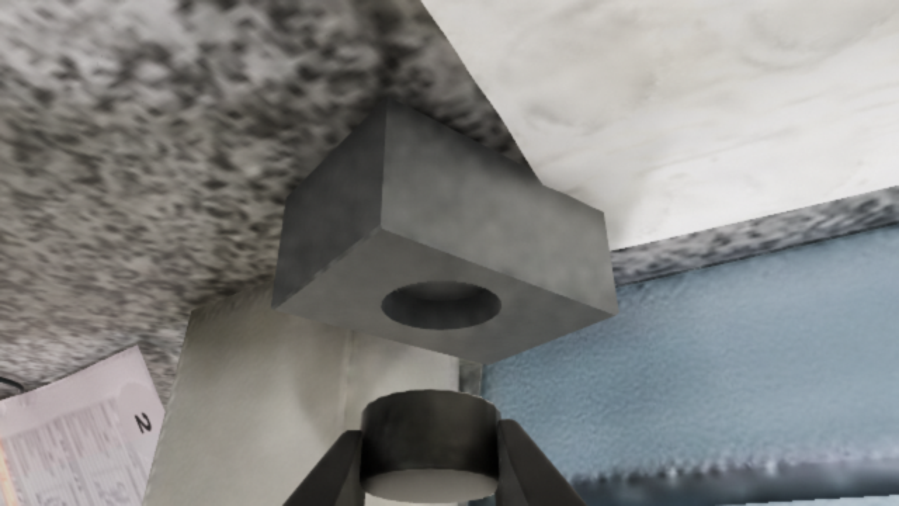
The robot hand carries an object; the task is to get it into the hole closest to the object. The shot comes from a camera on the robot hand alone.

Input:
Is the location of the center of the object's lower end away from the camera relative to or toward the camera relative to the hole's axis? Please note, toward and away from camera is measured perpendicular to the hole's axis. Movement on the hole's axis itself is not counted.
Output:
Toward
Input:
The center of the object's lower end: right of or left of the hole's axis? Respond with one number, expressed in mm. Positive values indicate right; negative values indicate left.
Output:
-2.0
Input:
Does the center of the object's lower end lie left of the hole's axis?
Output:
Yes
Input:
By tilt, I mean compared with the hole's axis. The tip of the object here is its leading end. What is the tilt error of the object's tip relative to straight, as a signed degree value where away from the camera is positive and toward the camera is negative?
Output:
+5.5°
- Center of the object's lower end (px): (431, 413)
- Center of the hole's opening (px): (441, 307)
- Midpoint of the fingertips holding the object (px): (429, 453)
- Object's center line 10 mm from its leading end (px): (430, 469)
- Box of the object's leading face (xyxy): [361, 387, 501, 436]
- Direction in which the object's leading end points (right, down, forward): [0.00, -0.83, 0.56]
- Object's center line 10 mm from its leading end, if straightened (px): (431, 471)
